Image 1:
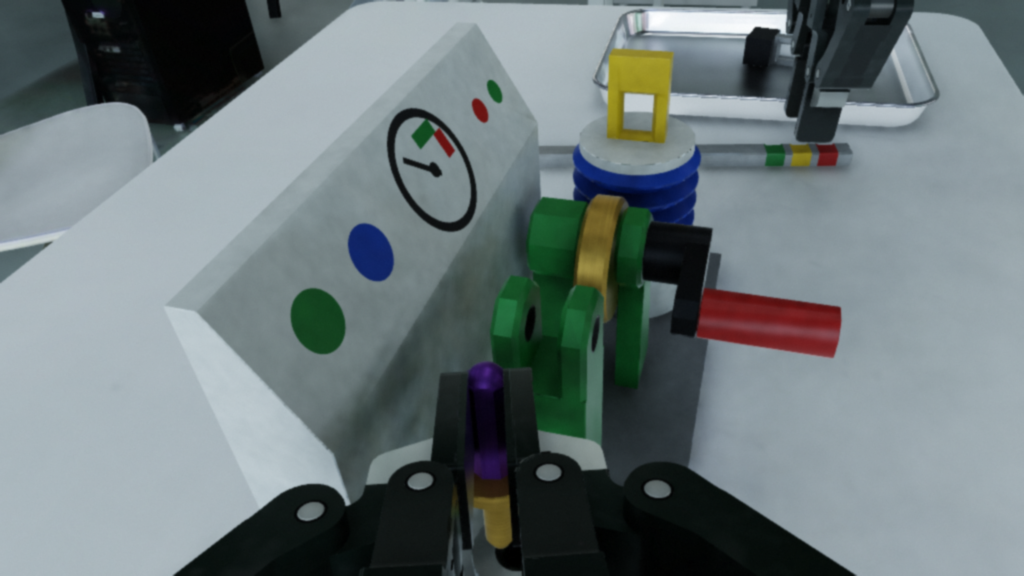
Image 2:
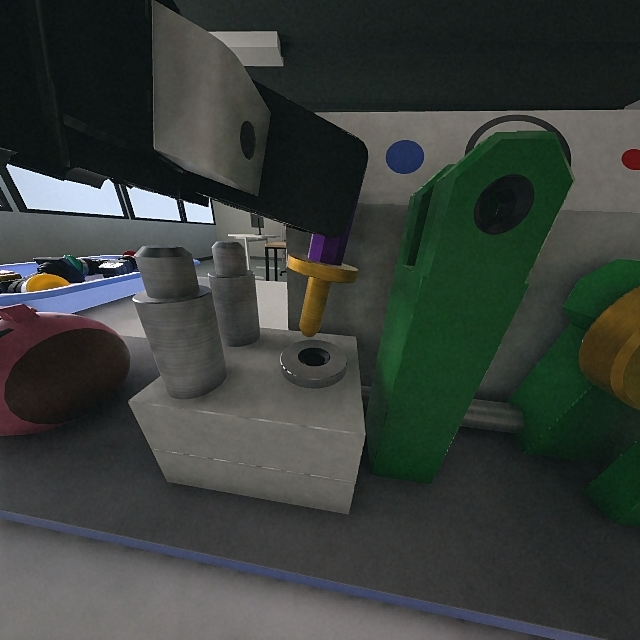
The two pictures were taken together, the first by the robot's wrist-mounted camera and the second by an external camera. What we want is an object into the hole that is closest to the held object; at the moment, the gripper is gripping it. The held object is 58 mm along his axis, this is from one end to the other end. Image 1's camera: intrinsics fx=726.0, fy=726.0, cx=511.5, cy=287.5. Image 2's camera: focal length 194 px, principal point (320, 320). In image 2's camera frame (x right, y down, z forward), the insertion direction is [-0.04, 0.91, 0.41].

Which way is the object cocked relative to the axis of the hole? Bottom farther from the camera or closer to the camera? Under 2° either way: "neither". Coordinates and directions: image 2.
neither
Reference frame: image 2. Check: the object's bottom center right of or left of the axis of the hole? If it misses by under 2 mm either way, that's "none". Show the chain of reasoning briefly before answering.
Bottom at (308, 334), hole at (314, 356)
Gap along the axis ≈ 7.7 mm
Pushed straight in, it lands at (307, 350)
Its miss has a component of 6.6 px left
Scale that way ≈ 2.52 px/mm
Offset = 6.6 / 2.52 = 2.6 mm
So: Left
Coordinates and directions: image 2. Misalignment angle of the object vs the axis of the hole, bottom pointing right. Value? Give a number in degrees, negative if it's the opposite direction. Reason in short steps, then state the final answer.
Bottom at (308, 334)
30 mm back along its center line: (325, 255)
If it were straight, that would be at (309, 253)
The difference has a component of 16.0 px right
At about 3.04 px/mm, that's 16.0 / 3.04 = 5.3 mm
Its rear end leans asin(5.3 / 30) = 10° that way, so its bottom points left
So: -10
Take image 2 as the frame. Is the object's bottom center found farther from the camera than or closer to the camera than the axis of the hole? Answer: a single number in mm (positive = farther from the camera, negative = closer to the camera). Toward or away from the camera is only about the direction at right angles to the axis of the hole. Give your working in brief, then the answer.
Image 2: bottom at (308, 334), hole at (314, 356)
Image 1: bottom at (501, 542), hole at (517, 550)
Let g be the gap along the axis, d the offset away from image 2's camera, and s the offset to the right in image 2
s ≈ -2.6 mm
In image 2 it looks 8.4 mm out along the axis: 0.82 g + 0.57 d + 0.01 s = 8.4
In image 1 it looks -4.2 mm across the axis (right is positive): -0.97 d + 0.24 s = -4.2
Solving: g = 7.7 mm, d = 3.7 mm
So: 3.7
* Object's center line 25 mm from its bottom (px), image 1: (494, 472)
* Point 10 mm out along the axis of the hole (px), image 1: (515, 530)
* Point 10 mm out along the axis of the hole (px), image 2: (314, 333)
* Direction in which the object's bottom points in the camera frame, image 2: [-0.22, 0.90, 0.37]
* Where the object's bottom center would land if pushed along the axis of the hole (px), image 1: (503, 557)
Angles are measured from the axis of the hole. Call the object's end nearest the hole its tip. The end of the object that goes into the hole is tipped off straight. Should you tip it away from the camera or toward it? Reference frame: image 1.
away
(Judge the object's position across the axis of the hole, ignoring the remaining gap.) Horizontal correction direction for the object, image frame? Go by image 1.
right
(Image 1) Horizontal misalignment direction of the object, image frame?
left
